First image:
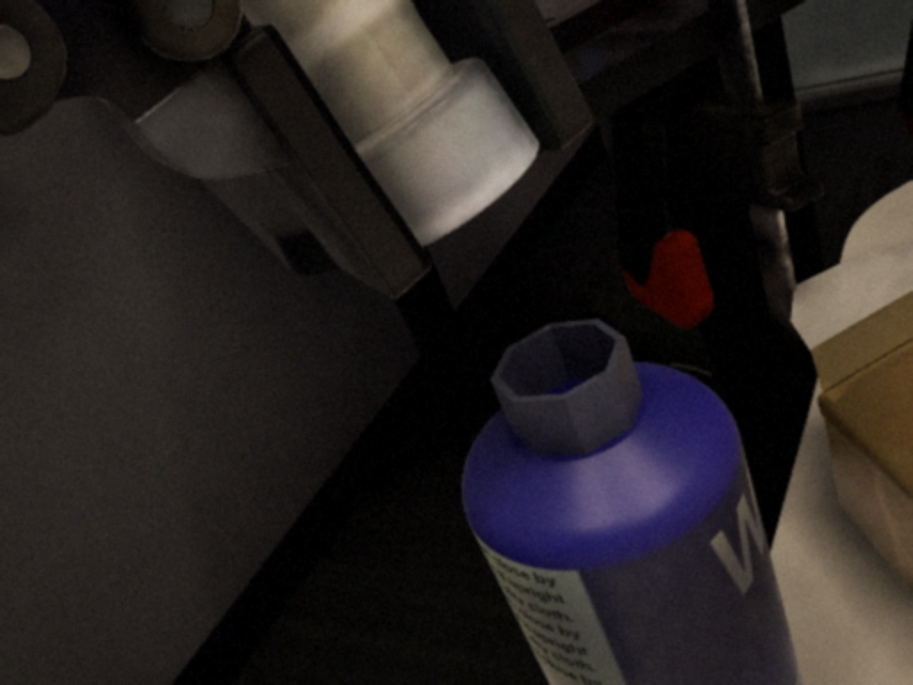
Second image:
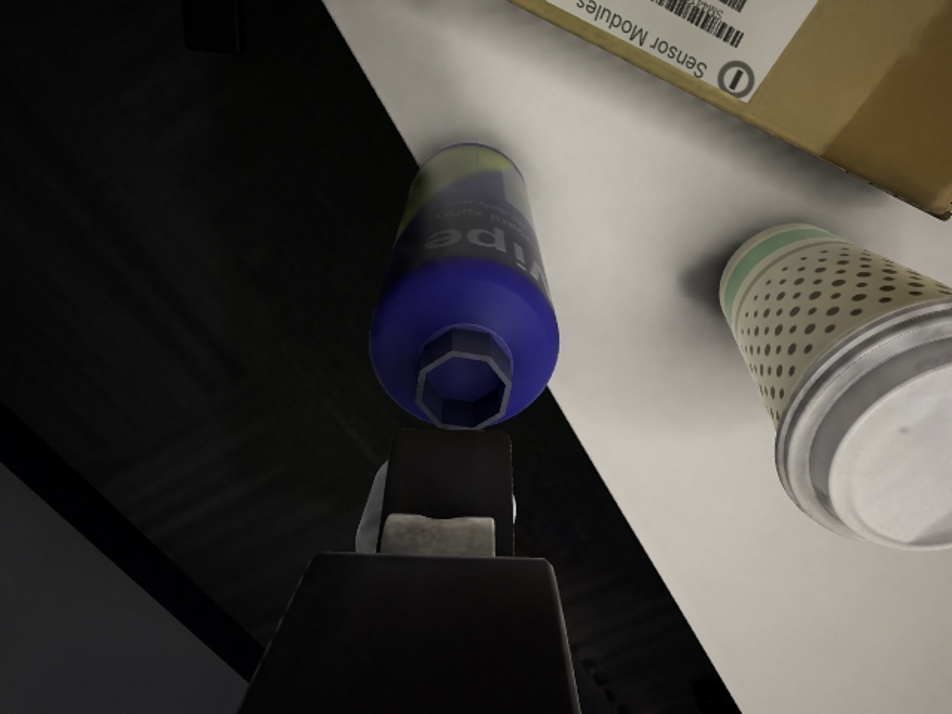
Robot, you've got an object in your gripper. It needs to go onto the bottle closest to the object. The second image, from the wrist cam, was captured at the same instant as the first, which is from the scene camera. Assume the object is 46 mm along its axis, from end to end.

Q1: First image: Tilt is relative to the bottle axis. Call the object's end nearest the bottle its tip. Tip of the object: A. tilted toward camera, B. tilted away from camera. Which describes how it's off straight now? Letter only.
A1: A
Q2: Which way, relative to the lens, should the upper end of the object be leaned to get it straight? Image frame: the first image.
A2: Toward the lens
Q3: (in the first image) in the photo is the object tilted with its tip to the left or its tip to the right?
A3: right
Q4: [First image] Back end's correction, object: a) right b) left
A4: a
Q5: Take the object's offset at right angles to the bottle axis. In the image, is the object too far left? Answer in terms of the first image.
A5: Yes
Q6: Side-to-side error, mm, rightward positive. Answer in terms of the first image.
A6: -5.5 mm
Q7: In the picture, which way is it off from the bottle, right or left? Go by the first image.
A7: left
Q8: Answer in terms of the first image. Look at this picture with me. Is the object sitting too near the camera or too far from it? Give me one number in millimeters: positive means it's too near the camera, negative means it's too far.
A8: -1.0 mm
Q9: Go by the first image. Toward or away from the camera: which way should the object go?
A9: Toward the camera
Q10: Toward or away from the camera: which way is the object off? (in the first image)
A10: Away from the camera
